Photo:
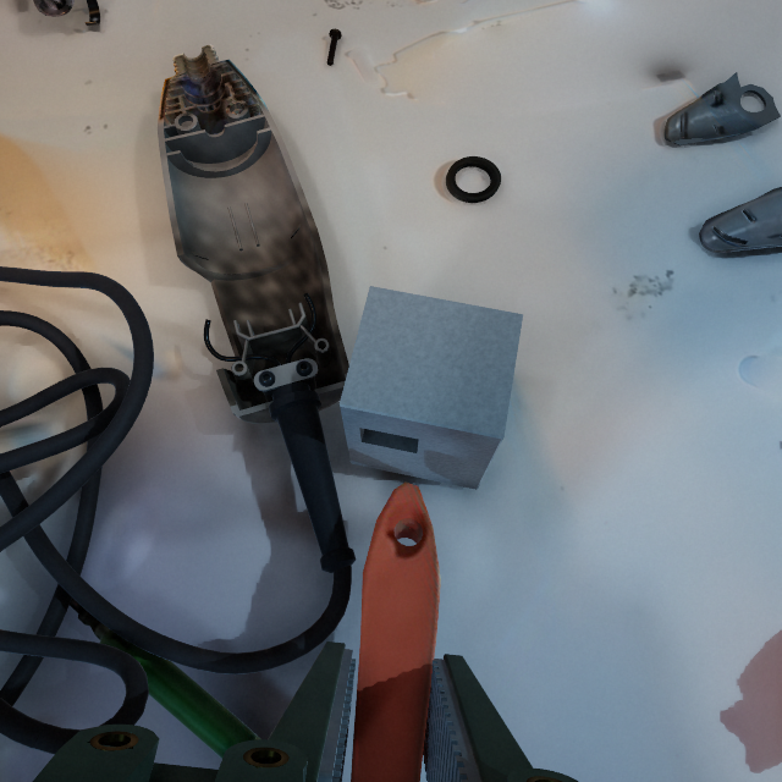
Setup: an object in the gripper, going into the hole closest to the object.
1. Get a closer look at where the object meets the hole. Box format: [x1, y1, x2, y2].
[270, 400, 560, 690]
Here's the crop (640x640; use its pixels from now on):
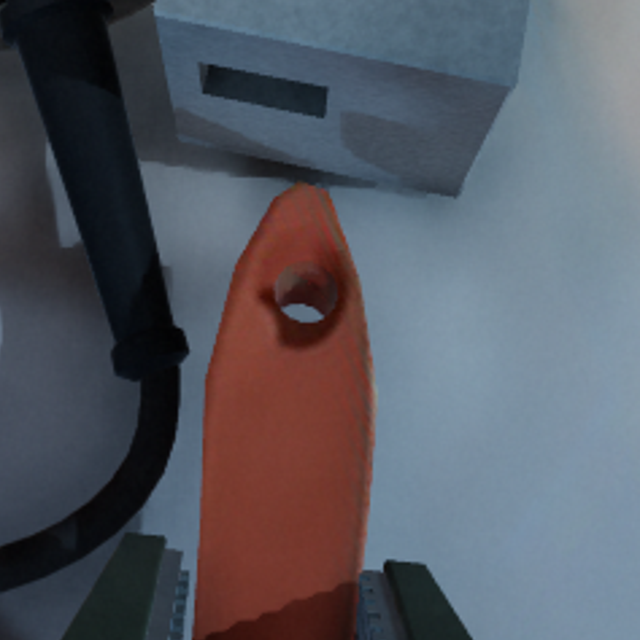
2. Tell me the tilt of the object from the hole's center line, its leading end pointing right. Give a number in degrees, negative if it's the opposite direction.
-4
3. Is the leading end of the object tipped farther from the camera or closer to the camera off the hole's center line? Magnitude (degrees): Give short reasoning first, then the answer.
If it were straight, the object would be seen about 76° from end-on
It's seen about 62° from end-on
Its tail end leans 76 - 62 = 14° closer to the camera, so its leading end points farther from the camera
So: 14° farther
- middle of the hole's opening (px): (263, 90)
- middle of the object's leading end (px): (305, 205)
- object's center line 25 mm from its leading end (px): (283, 387)
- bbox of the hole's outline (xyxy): [197, 61, 328, 118]
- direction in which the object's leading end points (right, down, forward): [0.12, -0.80, 0.59]
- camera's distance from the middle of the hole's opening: 20.4 cm
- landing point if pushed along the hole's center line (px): (327, 100)
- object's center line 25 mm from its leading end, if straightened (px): (265, 397)
